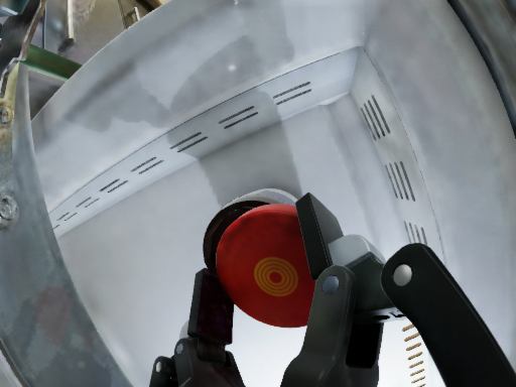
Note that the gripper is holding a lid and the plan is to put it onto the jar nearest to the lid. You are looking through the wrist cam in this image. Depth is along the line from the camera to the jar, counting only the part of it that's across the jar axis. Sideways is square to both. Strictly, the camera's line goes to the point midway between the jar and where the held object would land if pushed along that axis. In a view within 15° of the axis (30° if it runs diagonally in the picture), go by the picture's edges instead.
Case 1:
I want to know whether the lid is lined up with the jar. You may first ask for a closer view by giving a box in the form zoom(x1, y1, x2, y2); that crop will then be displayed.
zoom(130, 107, 410, 387)
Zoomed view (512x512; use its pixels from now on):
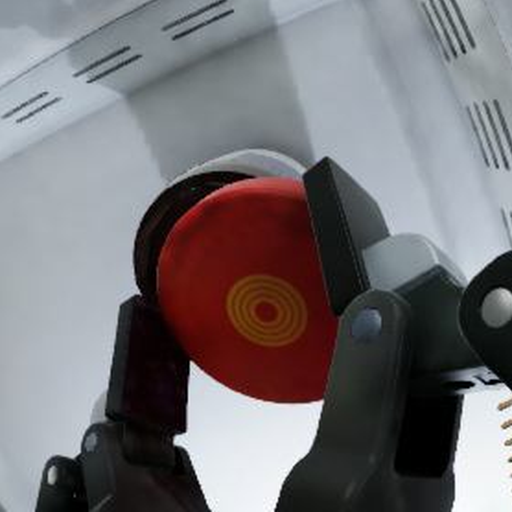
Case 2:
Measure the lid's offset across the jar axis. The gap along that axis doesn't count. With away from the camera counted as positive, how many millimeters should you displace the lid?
9.4 mm
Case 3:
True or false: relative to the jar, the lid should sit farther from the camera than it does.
True
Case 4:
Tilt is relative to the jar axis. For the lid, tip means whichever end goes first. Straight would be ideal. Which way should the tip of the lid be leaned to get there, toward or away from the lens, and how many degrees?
Away from the lens, 12°
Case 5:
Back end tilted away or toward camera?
away
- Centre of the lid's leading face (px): (278, 291)
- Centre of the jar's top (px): (219, 275)
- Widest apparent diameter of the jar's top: 181 px
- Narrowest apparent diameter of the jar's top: 166 px
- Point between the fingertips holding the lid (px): (236, 243)
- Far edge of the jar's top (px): (186, 347)
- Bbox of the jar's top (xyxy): [134, 185, 311, 356]
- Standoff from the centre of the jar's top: 15.9 mm
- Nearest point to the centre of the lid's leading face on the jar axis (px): (207, 293)
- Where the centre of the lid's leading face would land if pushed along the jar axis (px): (283, 273)
